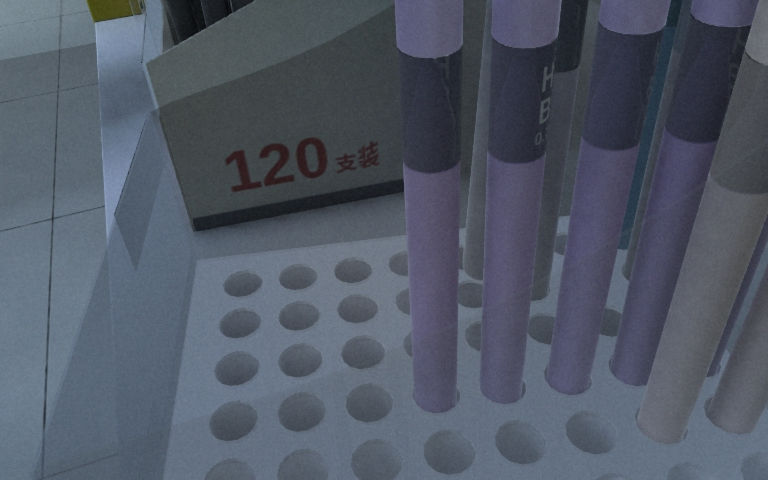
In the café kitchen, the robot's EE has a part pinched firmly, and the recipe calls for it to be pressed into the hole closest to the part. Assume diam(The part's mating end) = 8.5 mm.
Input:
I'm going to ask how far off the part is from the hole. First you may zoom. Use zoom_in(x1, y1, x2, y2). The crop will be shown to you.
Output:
zoom_in(410, 230, 520, 340)
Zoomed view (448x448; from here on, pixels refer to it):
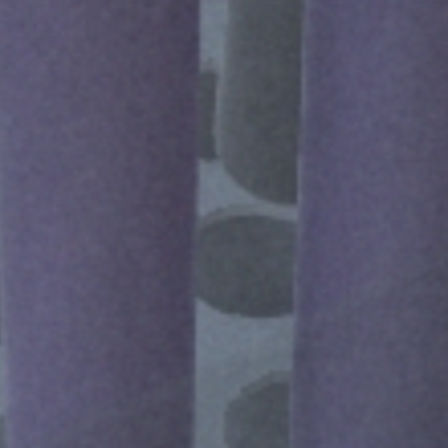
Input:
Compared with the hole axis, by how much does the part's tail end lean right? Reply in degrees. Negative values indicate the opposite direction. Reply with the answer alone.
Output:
3
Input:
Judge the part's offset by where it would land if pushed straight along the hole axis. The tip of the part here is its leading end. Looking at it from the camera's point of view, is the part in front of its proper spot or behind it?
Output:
behind
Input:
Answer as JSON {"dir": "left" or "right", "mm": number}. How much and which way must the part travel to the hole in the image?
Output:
{"dir": "left", "mm": 1.5}
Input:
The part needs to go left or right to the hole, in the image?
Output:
Left
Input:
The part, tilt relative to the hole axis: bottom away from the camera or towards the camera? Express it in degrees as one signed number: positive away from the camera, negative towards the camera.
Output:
8
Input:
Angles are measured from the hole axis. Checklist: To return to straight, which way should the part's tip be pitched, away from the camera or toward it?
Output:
The tip should be pitched 8° toward the camera.
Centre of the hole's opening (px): (257, 259)
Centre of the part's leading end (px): (288, 157)
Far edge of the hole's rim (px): (260, 202)
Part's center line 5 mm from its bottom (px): (295, 99)
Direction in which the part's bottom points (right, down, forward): [0.02, 0.67, 0.74]
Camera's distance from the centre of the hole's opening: 16.0 cm
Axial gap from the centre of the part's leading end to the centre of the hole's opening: 7.4 mm
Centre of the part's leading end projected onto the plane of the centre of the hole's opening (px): (283, 253)
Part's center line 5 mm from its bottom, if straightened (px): (291, 90)
